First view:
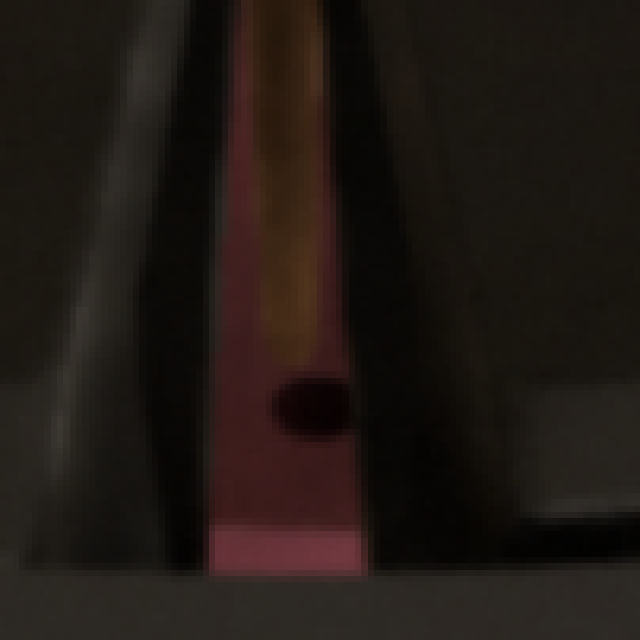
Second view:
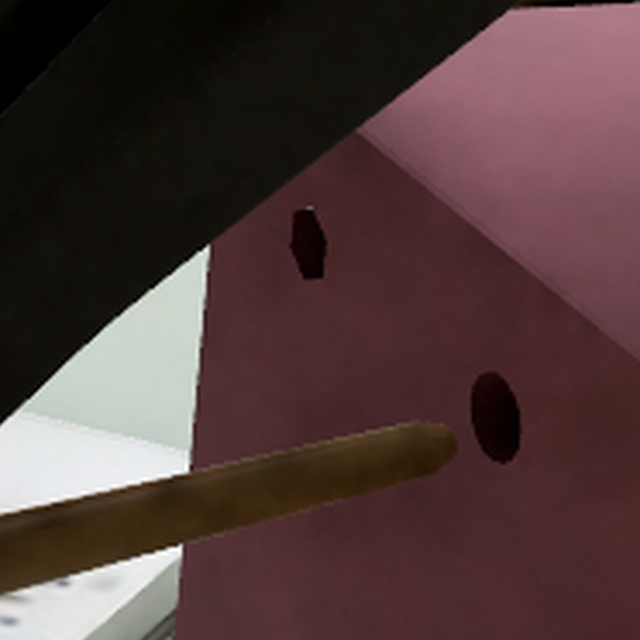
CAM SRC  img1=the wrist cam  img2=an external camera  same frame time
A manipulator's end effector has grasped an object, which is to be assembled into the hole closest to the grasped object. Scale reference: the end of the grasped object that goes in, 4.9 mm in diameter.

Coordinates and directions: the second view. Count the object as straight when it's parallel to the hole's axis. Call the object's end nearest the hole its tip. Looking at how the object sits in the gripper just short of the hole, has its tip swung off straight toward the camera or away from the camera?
Its tip has swung 2° toward the camera.
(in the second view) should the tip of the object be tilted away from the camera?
yes
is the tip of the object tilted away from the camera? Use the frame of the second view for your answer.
no
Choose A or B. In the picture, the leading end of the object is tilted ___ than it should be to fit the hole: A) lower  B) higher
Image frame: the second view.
B
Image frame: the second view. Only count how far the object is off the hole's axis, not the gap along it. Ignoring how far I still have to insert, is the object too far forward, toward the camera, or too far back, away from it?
It's too far forward.
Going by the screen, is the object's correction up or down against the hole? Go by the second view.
The correction is up on the screen.
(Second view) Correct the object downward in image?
No
